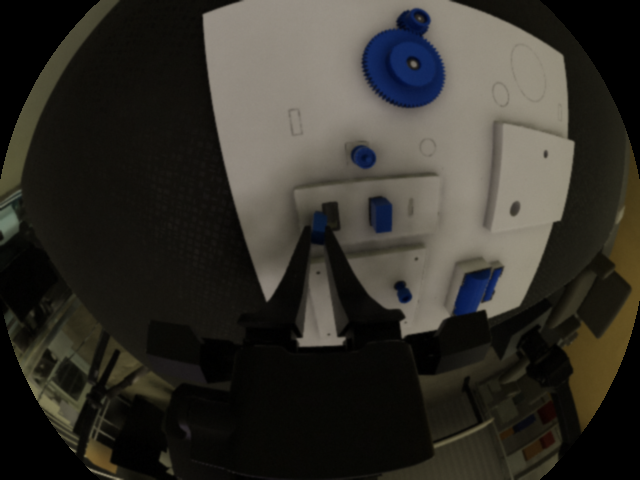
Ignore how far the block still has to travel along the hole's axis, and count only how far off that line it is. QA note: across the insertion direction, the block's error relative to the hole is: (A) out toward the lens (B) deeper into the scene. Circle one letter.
B
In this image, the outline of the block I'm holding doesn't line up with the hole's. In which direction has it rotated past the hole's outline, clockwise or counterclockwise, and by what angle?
Clockwise, 19°.
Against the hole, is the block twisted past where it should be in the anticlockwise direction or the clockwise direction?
clockwise
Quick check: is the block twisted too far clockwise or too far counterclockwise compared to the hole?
clockwise
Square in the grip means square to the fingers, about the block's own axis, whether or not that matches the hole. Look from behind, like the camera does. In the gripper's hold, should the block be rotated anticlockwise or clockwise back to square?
It should be rotated anticlockwise by 12 degrees.
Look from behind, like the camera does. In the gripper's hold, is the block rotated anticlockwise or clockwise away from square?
It's rotated clockwise by 12 degrees.
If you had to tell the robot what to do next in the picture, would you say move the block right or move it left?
I'd say move it right.
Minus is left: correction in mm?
11.1 mm
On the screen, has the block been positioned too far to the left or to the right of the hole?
It has been positioned too far to the left.
